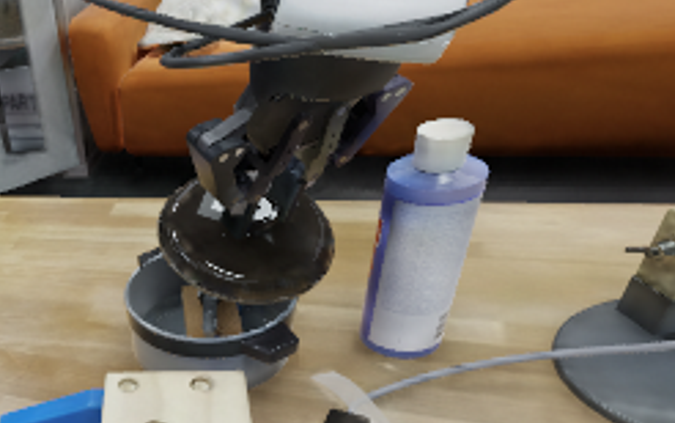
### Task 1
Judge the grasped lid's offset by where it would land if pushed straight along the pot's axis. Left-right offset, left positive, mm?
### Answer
-24.0 mm
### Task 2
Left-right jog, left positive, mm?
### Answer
24.0 mm
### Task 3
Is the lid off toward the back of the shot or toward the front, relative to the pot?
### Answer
Toward the back
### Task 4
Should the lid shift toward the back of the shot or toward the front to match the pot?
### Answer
Toward the front
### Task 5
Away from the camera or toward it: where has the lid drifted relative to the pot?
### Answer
Away from it
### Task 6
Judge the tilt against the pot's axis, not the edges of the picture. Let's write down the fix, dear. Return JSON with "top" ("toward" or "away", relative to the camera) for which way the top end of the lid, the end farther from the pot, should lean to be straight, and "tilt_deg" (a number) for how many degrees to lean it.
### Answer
{"top": "away", "tilt_deg": 19}
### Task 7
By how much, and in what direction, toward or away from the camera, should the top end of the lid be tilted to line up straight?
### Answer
19° away from the camera
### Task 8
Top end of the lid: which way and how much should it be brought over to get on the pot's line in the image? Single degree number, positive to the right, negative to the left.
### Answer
-14°
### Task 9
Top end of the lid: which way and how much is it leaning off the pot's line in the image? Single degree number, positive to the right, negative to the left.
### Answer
14°
